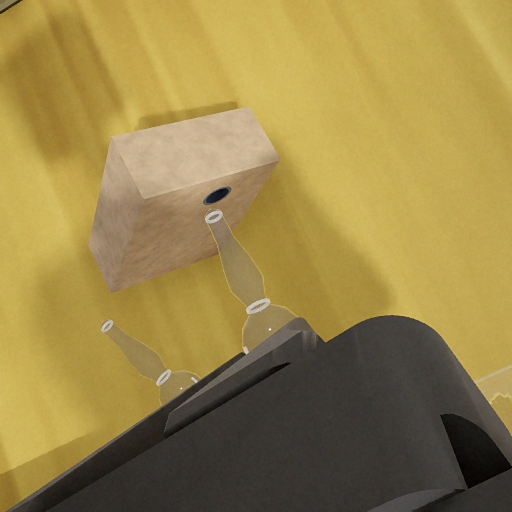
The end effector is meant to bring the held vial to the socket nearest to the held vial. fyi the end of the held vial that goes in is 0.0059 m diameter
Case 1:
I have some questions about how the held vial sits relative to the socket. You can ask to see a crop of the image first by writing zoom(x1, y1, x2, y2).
zoom(150, 160, 290, 300)
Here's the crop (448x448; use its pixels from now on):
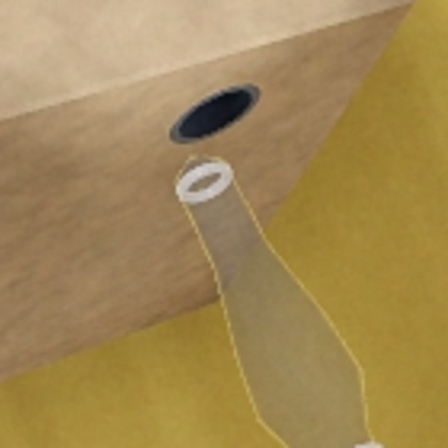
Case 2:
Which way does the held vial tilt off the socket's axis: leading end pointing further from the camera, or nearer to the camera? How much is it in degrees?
further, 8°
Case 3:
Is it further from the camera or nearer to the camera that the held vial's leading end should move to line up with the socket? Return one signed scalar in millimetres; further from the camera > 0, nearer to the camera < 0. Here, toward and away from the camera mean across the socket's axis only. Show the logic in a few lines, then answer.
Leading end at [191, 155], socket at [215, 114]
Gap along the axis ≈ 1.1 mm
Pushed straight in, it lands at [185, 144]
Its miss has a component of 11.8 px further from the camera
Scale that way ≈ 4.18 px/mm
Offset = 11.8 / 4.18 = 2.8 mm
Answer: -2.8
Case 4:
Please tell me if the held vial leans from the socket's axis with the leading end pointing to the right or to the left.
right
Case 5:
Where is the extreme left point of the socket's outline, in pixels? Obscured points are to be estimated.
[178, 134]
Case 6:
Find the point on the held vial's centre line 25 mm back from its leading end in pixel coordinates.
[310, 395]
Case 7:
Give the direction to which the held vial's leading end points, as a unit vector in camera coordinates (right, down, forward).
[-0.43, -0.82, 0.38]
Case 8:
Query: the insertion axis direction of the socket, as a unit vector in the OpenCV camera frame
[-0.47, -0.85, 0.24]
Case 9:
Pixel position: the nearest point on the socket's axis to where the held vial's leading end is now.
[221, 125]
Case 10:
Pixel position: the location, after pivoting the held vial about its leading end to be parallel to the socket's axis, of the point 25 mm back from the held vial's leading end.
[325, 400]
